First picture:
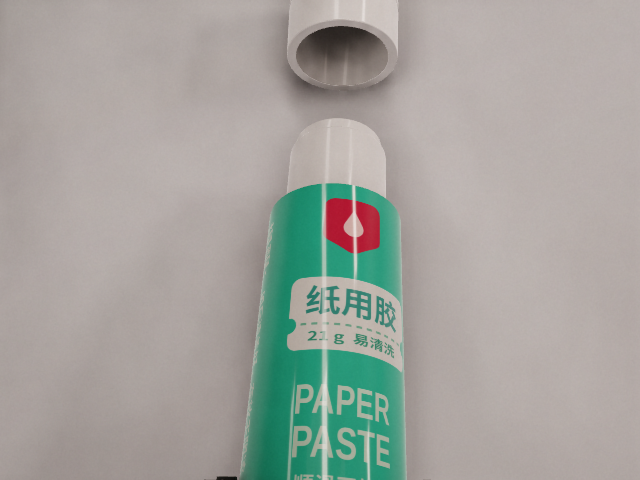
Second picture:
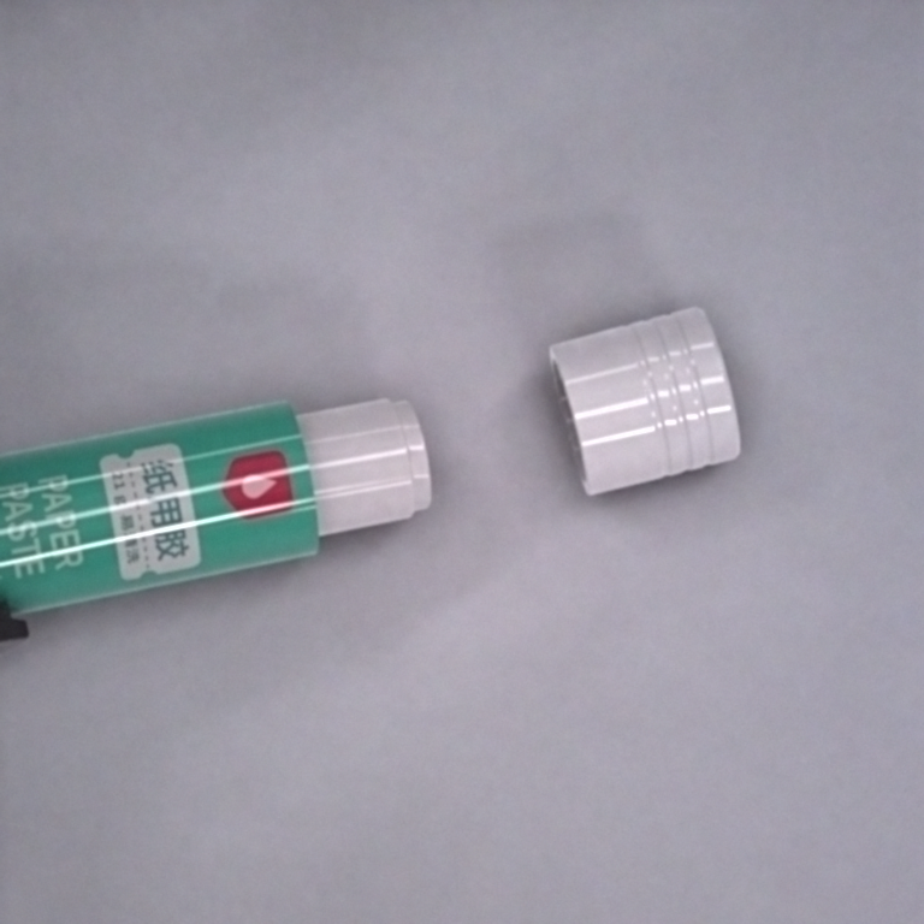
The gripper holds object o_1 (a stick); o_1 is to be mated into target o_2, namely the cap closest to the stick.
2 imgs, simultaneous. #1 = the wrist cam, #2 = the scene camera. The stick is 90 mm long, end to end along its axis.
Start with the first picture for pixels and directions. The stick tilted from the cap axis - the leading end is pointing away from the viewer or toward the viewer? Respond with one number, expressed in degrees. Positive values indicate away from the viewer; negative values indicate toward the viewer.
11
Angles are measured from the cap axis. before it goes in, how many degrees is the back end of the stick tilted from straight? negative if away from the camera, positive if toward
+11°
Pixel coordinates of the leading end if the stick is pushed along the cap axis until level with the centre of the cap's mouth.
(341, 48)
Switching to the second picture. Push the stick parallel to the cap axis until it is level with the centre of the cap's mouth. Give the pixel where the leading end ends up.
(568, 414)
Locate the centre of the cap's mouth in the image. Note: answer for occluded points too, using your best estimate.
(569, 420)
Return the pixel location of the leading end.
(416, 454)
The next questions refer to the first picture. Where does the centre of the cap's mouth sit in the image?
(342, 58)
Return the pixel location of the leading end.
(338, 147)
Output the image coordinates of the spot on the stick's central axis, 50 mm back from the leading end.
(327, 378)
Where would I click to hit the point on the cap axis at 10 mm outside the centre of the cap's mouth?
(340, 95)
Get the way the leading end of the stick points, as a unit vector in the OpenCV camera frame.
[0.05, -0.83, 0.55]
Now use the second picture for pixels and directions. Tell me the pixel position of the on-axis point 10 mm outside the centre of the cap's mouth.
(509, 436)
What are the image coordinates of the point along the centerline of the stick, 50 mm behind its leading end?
(108, 514)
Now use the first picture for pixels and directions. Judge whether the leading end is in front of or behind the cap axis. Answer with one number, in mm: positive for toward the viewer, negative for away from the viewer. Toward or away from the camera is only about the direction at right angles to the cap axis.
3
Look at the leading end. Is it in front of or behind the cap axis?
in front
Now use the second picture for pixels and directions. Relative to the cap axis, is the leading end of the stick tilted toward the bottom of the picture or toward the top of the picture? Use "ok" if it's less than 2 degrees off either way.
down
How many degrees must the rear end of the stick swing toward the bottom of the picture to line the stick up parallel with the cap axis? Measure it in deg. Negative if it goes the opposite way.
3
